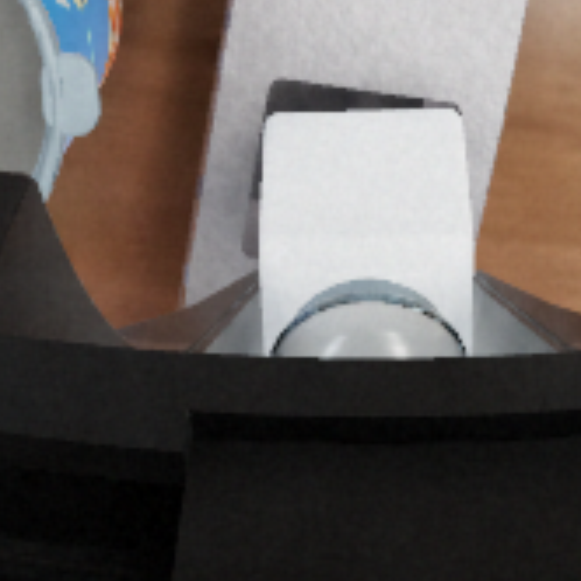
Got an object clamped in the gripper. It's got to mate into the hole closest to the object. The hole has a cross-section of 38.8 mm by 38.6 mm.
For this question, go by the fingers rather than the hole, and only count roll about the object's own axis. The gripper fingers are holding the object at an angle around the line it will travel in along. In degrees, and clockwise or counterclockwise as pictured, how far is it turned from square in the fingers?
2 degrees, counterclockwise

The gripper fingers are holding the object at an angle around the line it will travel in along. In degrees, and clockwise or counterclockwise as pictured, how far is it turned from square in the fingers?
2 degrees, counterclockwise

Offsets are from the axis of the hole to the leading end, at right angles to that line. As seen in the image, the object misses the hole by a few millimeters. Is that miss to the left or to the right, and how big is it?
To the right, 1.5 mm

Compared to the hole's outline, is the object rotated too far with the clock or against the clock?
against

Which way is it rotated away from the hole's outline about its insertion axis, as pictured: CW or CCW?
CCW

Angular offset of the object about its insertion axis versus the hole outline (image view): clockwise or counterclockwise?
counterclockwise

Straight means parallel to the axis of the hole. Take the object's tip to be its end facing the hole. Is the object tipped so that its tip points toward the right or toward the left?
Its tip points toward the right.

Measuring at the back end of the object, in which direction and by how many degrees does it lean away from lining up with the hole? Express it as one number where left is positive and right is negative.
+7°

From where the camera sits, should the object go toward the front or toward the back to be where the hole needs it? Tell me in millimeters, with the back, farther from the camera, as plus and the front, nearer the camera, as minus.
-2.7 mm
